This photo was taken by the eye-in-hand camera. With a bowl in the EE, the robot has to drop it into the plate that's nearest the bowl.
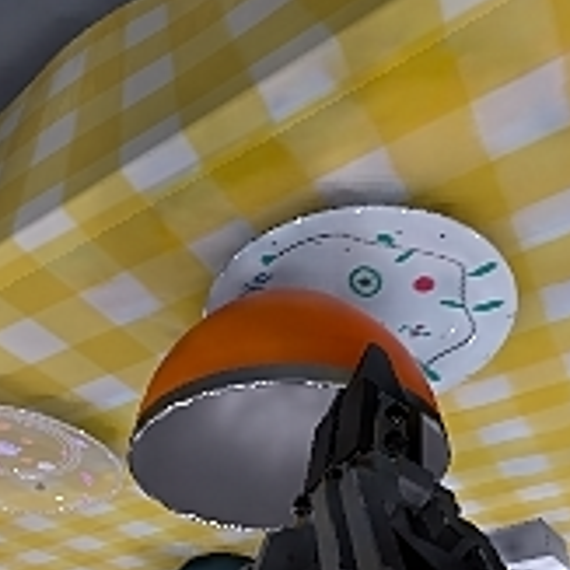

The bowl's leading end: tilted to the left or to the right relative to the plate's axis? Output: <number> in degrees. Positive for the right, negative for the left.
0

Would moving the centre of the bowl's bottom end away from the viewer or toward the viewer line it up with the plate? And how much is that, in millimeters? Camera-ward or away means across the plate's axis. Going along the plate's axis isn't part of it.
Can't tell exactly from this view: somewhere between 1.0 mm toward and 10.0 mm away. A closer look or another angle would help.

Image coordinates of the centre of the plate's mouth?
(358, 332)

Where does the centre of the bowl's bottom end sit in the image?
(288, 337)

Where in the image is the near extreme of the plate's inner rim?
(360, 224)

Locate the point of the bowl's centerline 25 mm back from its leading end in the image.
(288, 382)

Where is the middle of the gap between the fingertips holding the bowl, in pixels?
(373, 345)

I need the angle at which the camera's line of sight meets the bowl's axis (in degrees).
50

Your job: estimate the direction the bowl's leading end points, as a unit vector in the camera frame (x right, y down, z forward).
[-0.02, -0.79, 0.61]

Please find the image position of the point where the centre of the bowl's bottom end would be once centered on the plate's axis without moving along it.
(358, 337)

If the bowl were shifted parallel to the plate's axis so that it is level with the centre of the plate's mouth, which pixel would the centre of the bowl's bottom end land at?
(288, 332)
